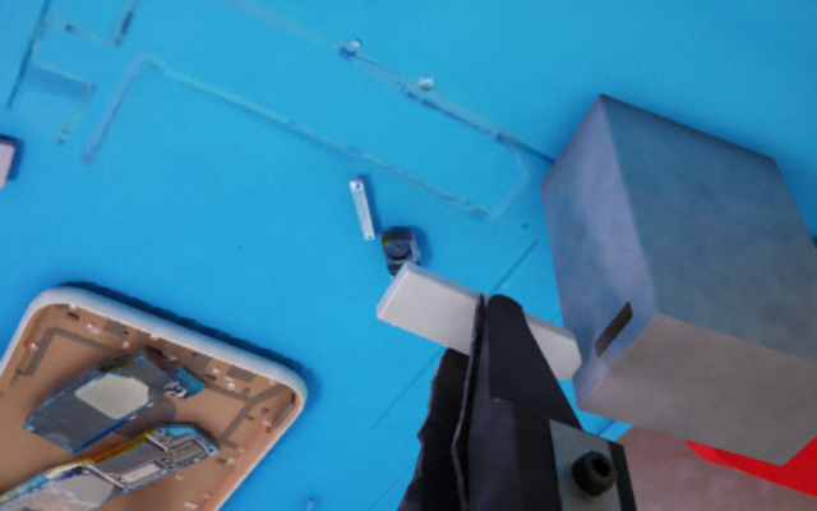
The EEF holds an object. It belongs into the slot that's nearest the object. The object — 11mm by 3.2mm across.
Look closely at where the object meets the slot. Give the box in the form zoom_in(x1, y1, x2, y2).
zoom_in(340, 131, 720, 511)
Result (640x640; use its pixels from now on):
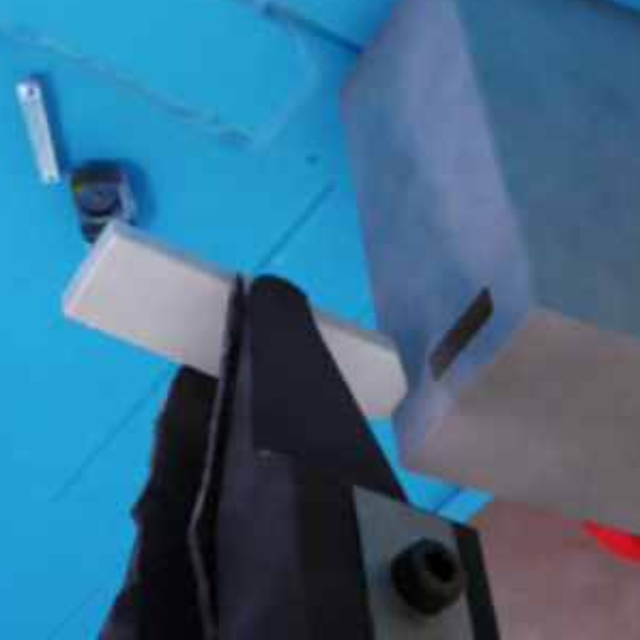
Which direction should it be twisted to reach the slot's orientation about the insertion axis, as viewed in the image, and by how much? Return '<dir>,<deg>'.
clockwise,12
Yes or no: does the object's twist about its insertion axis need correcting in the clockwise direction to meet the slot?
Yes
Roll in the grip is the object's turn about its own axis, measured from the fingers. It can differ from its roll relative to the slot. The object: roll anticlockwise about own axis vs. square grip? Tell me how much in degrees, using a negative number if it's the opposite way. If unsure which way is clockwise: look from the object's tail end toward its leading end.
12
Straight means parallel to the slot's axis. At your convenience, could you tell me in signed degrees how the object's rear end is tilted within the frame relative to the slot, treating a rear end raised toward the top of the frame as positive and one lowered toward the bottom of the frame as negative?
+6°
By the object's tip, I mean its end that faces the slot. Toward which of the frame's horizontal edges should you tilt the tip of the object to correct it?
Toward the top edge
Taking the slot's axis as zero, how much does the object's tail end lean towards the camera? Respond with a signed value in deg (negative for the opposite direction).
4
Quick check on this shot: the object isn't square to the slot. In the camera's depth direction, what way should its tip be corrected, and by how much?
Toward the camera, 4°
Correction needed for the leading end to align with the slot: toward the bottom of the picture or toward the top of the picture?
Up
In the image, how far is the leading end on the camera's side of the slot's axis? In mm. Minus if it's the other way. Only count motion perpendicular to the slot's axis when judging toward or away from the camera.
-7
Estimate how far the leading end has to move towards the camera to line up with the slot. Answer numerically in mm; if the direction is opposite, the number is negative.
7
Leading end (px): [397, 394]
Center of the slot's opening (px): [460, 334]
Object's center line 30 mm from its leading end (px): [155, 293]
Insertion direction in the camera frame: [0.92, 0.28, 0.26]
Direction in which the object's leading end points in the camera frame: [0.87, 0.37, 0.33]
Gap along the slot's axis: 1 mm
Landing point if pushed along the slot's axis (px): [409, 398]
